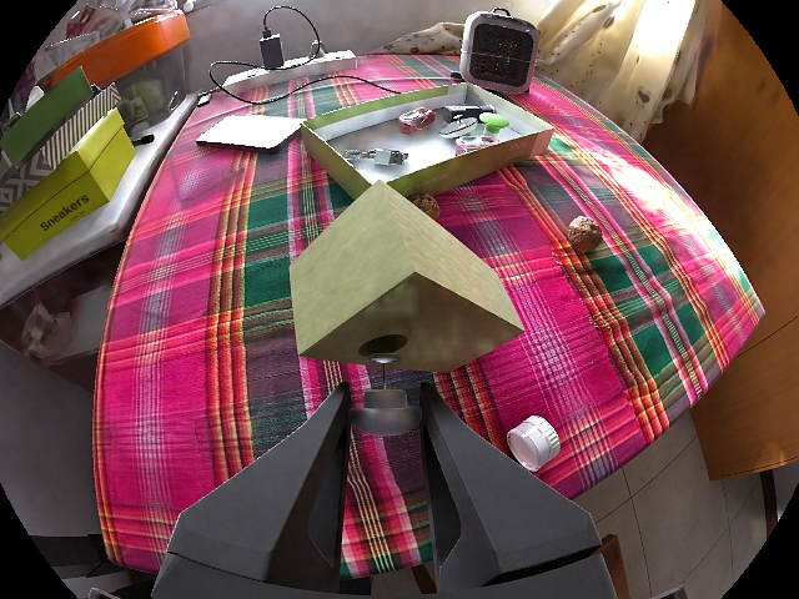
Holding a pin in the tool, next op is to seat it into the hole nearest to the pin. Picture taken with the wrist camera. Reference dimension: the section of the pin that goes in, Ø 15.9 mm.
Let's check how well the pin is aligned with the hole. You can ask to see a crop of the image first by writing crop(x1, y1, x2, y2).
crop(300, 290, 450, 440)
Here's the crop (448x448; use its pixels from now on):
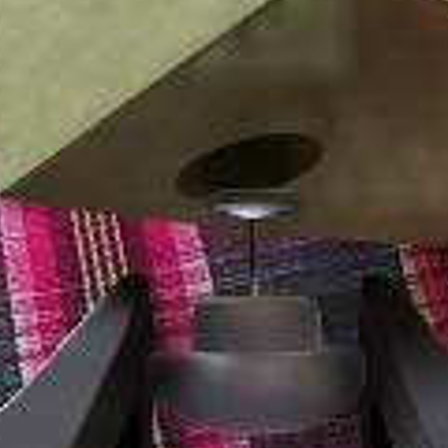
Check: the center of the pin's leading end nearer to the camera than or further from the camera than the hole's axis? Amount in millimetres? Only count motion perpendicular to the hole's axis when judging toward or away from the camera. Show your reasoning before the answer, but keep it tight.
Leading end at [252, 191], hole at [249, 168]
Gap along the axis ≈ 3.3 mm
Pushed straight in, it lands at [245, 168]
Its miss has a component of 1.9 px nearer to the camera
Scale that way ≈ 2.88 px/mm
Offset = 1.9 / 2.88 = 0.7 mm
Answer: 0.7 mm nearer
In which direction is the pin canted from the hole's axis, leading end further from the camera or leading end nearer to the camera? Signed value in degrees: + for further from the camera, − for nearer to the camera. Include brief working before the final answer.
If it were straight, the pin would be seen about 70° from end-on
It's seen about 82° from end-on
Its back end leans 82 - 70 = 12° further from the camera, so its leading end points nearer to the camera
Answer: -12
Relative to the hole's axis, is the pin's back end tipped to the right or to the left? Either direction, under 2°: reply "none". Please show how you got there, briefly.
Leading end at [252, 191]
30 mm back along its center line: [258, 431]
If it were straight, that would be at [318, 423]
The difference has a component of 61.5 px to the left
At about 8.52 px/mm, that's 61.5 / 8.52 = 7.2 mm
Its back end leans asin(7.2 / 30) = 14° that way, so its leading end points to the right
Answer: Left
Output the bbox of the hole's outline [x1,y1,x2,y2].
[174, 133, 323, 199]
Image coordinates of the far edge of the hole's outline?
[256, 193]
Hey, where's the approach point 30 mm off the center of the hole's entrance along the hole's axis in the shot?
[315, 397]
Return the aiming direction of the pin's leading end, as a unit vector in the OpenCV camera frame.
[-0.03, -0.95, 0.31]
